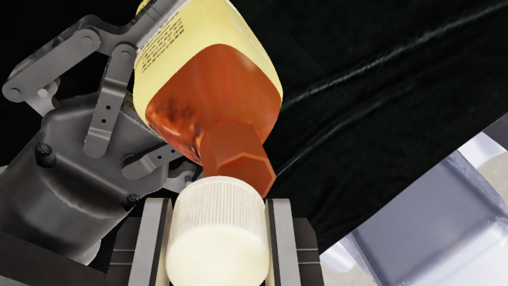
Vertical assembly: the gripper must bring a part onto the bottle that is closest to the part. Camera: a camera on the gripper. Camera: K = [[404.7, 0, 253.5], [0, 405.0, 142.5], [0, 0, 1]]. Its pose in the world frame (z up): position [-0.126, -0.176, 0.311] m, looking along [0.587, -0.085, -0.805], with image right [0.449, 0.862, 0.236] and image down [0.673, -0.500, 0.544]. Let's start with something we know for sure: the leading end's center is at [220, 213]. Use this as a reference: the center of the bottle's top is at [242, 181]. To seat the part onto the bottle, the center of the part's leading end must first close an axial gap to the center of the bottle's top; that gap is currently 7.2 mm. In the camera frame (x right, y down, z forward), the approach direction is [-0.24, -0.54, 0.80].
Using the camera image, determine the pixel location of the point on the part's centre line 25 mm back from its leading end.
[218, 267]
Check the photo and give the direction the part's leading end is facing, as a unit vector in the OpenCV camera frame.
[-0.04, -0.46, 0.89]
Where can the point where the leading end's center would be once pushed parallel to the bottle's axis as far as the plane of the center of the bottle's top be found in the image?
[217, 199]
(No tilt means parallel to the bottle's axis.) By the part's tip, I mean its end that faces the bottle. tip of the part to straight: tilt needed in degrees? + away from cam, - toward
-9°
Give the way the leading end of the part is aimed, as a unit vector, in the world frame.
[0.19, 0.11, -0.97]
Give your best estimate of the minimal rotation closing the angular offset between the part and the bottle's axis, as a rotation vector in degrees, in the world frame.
[-7, 11, 0]
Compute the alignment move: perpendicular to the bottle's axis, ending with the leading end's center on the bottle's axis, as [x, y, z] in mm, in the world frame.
[-1.2, 11.0, 0.0]
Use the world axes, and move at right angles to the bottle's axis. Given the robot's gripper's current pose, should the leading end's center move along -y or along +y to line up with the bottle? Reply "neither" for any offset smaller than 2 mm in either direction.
+y
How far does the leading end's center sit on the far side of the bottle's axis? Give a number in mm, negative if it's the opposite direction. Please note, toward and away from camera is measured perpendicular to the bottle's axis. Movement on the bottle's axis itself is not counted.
4.4
